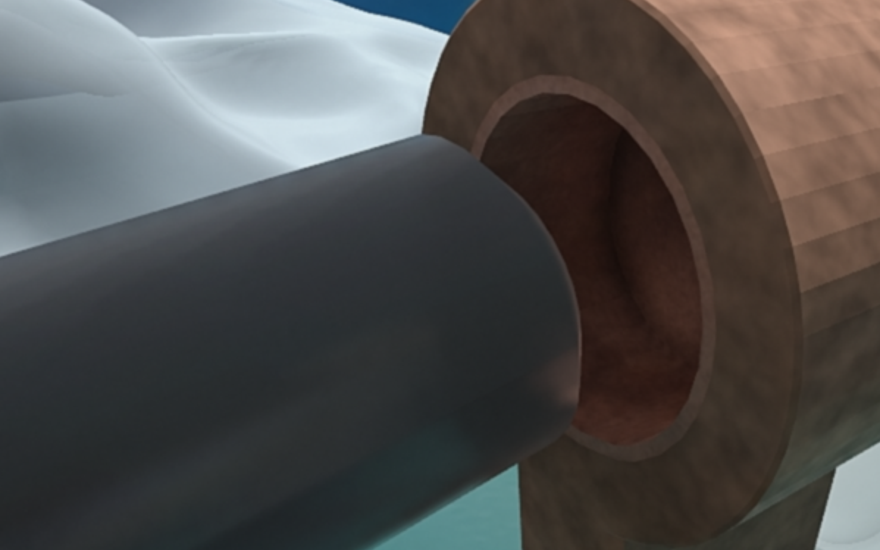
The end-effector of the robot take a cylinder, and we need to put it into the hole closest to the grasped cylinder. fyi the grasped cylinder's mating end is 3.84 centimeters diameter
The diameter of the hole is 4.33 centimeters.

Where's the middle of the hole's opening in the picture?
(575, 275)
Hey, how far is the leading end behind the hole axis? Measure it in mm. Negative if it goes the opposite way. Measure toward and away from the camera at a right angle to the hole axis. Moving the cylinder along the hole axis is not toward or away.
2.4
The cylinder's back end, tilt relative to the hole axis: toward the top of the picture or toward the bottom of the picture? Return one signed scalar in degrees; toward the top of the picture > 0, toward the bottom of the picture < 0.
-7
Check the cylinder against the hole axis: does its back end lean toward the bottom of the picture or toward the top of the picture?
down
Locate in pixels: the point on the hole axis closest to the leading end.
(526, 290)
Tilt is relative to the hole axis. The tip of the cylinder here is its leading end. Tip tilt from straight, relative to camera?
4° toward the camera.
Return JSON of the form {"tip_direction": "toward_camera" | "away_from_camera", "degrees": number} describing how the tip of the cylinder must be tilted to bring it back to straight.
{"tip_direction": "away_from_camera", "degrees": 4}
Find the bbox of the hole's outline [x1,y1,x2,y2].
[472, 94, 702, 443]
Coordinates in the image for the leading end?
(511, 280)
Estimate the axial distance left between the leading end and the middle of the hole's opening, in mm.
7.2 mm
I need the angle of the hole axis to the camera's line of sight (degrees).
55°
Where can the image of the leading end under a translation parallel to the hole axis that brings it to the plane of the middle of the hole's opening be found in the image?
(560, 266)
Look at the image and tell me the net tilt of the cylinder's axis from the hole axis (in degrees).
8°
